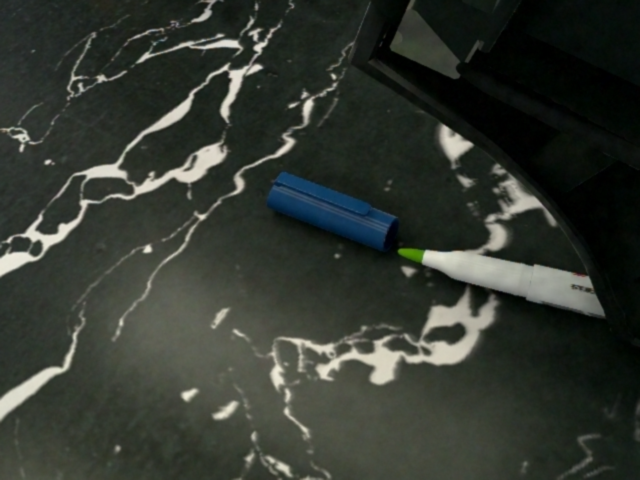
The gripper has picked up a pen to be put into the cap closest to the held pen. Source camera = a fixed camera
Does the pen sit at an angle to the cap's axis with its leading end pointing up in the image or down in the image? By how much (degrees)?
8 deg down
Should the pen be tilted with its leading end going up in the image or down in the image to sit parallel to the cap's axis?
Up
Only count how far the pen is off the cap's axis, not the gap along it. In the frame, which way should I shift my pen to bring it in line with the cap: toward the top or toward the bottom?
top
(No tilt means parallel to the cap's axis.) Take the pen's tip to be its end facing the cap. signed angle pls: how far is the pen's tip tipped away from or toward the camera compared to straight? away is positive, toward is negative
-5°
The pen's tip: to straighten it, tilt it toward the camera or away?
Away, by 5°.
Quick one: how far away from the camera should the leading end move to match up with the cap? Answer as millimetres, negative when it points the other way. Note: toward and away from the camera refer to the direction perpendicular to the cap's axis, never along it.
2.9
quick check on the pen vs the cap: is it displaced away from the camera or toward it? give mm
toward the camera, 2.9 mm
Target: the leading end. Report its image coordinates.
(398, 250)
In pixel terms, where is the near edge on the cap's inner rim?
(387, 233)
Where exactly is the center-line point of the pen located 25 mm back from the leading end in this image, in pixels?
(485, 271)
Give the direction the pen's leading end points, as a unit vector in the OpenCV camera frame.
[-0.93, -0.22, 0.30]
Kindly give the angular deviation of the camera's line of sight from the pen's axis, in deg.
80
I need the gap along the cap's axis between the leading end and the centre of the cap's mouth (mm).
4.5
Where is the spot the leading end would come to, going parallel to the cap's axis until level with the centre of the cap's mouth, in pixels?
(384, 245)
